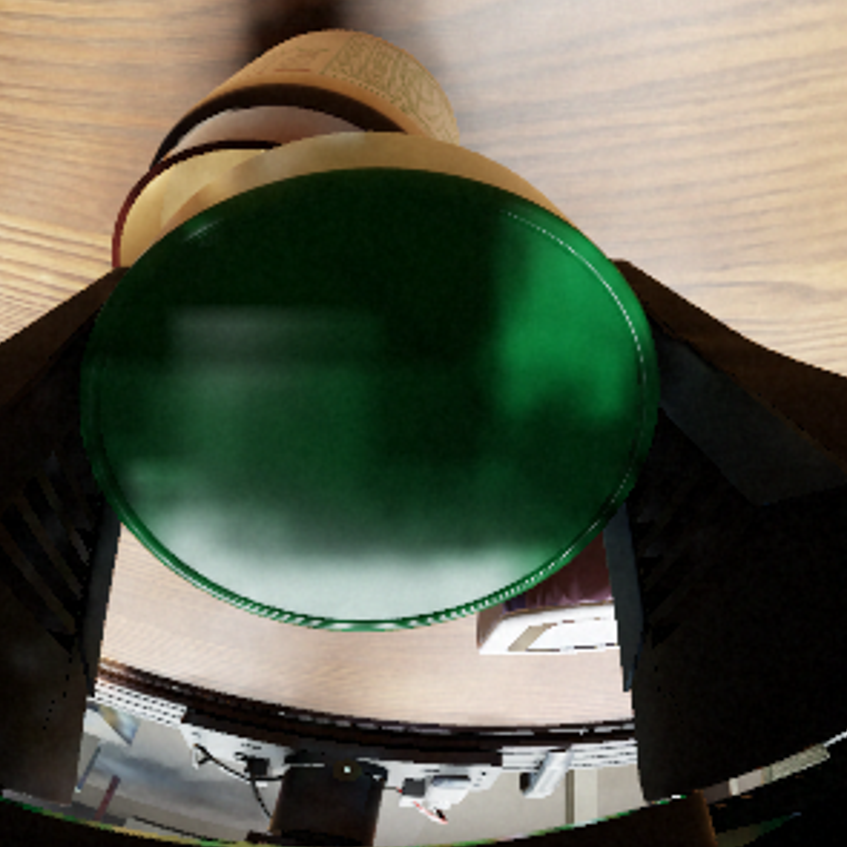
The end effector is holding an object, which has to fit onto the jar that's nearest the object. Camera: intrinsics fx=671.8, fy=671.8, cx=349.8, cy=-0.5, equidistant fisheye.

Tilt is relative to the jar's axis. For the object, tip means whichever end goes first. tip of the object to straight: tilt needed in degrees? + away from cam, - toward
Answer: -13°
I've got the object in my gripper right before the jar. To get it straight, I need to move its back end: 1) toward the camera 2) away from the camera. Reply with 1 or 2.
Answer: 2
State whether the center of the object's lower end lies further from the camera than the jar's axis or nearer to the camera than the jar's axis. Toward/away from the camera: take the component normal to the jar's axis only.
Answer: Nearer
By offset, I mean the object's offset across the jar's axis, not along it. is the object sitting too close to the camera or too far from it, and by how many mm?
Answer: too close to the camera, 11 mm
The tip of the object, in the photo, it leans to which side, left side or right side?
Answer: left
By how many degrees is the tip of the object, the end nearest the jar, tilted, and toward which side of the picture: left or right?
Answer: 6° to the left
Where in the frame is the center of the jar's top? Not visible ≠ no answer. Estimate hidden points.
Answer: (264,296)
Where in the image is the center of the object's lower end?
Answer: (367,369)
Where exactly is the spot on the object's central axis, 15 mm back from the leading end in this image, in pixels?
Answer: (371,429)
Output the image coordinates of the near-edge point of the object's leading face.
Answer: (447,142)
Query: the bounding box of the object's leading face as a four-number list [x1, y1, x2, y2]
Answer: [125, 132, 605, 541]
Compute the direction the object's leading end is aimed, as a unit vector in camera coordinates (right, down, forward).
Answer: [-0.01, 0.04, 1.00]
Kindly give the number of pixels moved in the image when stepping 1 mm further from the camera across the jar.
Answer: 4.5
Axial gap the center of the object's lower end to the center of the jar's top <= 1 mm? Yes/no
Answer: No
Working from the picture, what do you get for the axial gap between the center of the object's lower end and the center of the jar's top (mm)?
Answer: 23
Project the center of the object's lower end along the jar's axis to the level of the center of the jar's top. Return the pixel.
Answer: (385,284)
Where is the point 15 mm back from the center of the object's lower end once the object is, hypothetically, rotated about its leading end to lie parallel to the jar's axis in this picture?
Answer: (350,445)
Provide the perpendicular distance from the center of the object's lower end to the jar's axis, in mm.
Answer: 21
